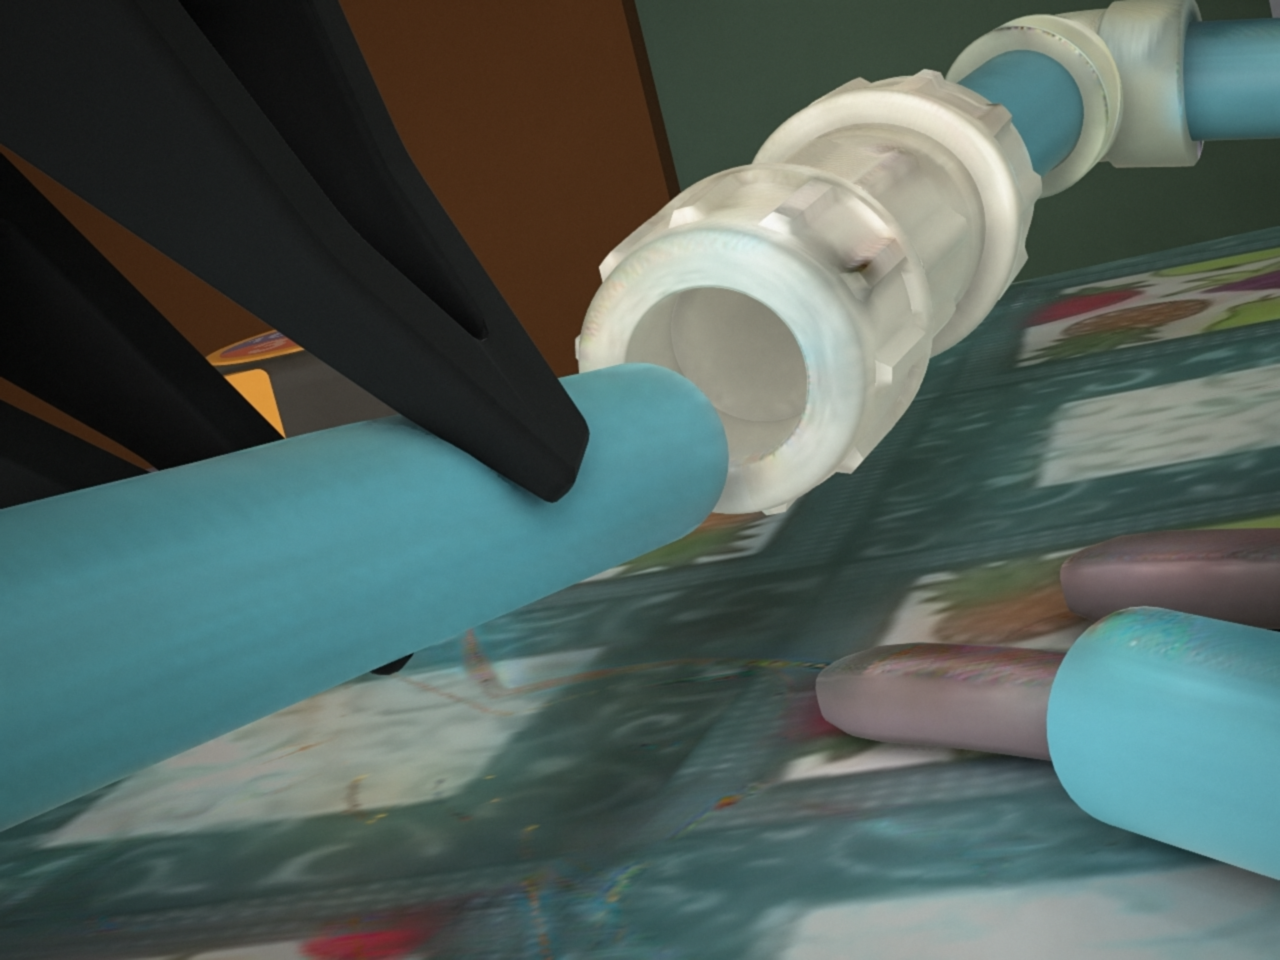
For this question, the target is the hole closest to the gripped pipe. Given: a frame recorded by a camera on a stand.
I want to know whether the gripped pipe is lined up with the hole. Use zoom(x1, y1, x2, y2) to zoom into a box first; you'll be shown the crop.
zoom(360, 270, 1020, 930)
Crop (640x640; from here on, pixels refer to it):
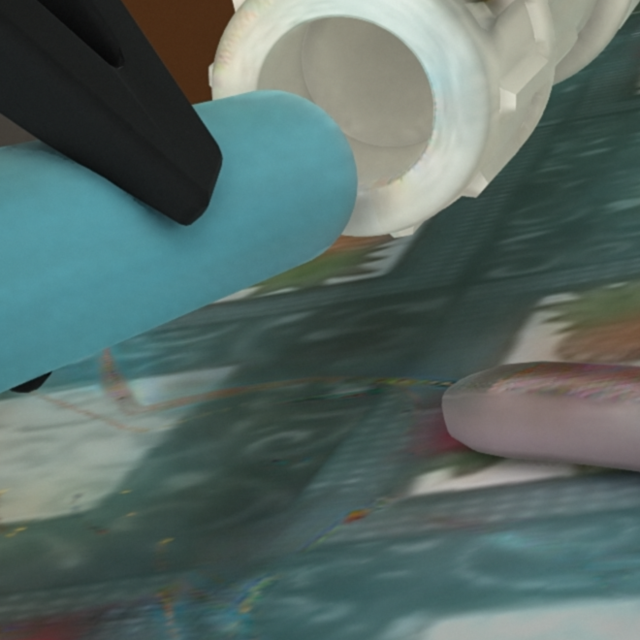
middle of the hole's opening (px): [343, 104]
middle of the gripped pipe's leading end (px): [273, 178]
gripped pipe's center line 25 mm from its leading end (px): [190, 206]
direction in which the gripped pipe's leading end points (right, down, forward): [0.35, -0.13, 0.93]
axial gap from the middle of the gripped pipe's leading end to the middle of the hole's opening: 16.5 mm
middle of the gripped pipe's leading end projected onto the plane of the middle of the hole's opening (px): [318, 136]
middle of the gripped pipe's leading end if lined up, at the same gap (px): [299, 145]
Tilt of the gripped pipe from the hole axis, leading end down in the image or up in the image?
down
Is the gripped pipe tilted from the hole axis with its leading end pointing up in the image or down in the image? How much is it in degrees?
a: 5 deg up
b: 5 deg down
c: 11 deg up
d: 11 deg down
d
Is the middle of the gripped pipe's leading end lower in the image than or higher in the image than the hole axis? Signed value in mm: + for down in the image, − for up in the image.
+4.4
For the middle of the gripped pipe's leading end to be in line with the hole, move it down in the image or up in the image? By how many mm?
4.4 mm up
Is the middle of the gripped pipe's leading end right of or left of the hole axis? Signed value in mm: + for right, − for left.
-3.2
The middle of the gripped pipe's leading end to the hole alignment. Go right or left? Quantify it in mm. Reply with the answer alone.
3.2 mm right
